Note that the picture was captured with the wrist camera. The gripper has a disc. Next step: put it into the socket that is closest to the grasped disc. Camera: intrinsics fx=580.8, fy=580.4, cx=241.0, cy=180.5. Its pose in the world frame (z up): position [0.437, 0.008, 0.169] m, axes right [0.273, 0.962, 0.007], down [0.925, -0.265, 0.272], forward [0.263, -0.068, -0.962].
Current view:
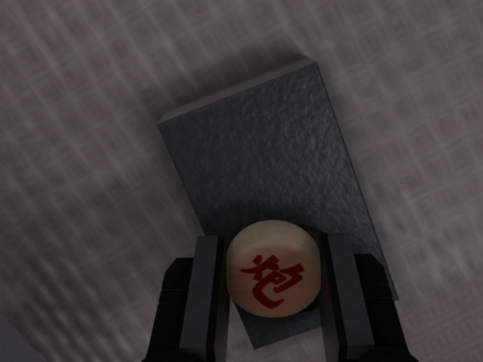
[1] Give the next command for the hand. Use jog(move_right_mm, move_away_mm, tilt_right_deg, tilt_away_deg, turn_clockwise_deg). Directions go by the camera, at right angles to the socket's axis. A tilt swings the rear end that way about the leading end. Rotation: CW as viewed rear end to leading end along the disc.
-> jog(5.1, 8.0, 4, -12, 0)
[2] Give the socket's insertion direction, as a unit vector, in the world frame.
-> [0.00, 0.00, -1.00]
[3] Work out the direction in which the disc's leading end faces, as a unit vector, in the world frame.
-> [-0.20, 0.09, -0.98]
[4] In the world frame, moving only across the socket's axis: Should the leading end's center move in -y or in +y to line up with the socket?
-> +y
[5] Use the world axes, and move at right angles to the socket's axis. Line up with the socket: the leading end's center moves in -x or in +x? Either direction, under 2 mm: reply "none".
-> +x
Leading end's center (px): (272, 256)
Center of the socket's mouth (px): (294, 269)
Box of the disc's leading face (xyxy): [227, 217, 318, 292]
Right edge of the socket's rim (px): (342, 261)
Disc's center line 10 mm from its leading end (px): (273, 280)
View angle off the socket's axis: 25°
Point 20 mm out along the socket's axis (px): (302, 305)
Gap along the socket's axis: 0.7 cm
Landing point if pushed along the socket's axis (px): (271, 246)
